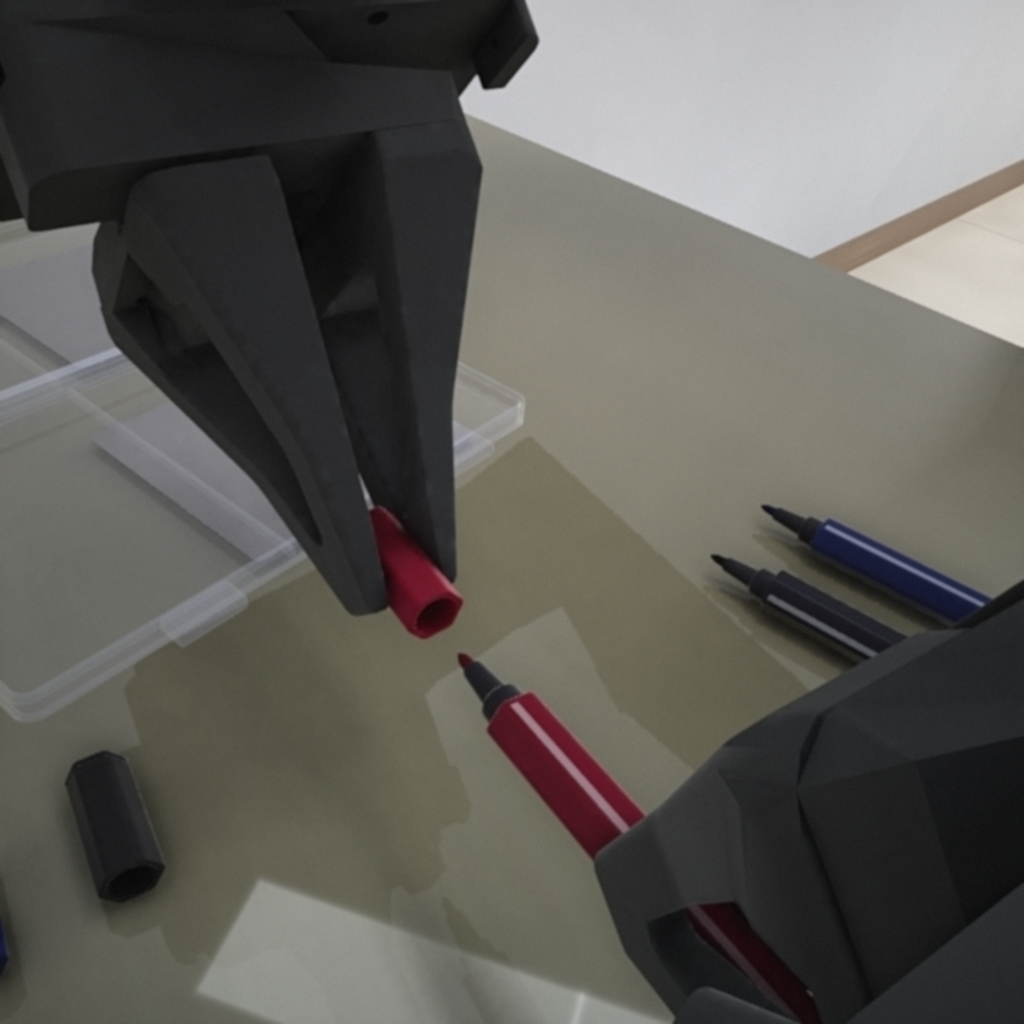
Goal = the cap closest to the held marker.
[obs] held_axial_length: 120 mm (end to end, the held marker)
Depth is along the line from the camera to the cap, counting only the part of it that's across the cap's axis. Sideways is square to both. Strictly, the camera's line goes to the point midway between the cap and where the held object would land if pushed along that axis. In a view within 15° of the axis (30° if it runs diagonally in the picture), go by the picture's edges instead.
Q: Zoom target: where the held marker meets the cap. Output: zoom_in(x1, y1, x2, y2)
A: zoom_in(350, 530, 640, 820)
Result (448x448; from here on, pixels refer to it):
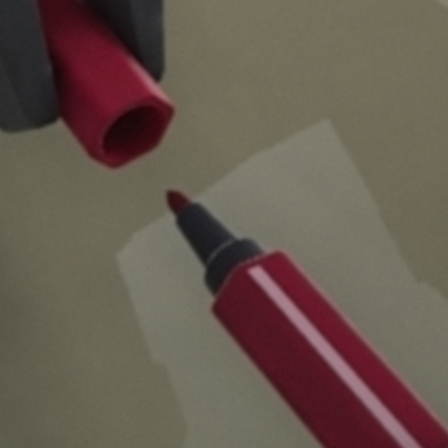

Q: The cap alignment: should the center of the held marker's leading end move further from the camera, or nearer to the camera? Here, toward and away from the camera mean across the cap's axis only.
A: Nearer

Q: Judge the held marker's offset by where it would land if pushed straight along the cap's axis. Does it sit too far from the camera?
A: Yes.

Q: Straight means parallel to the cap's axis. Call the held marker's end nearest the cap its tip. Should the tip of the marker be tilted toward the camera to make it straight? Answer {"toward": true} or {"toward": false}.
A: {"toward": true}

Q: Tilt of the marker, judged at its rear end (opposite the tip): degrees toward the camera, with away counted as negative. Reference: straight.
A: 6°
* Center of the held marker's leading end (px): (167, 190)
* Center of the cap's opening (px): (132, 133)
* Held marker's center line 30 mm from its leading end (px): (322, 368)
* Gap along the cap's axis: 7.6 mm
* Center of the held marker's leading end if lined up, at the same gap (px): (167, 176)
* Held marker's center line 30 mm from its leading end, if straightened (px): (321, 389)
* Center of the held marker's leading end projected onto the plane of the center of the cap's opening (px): (133, 147)
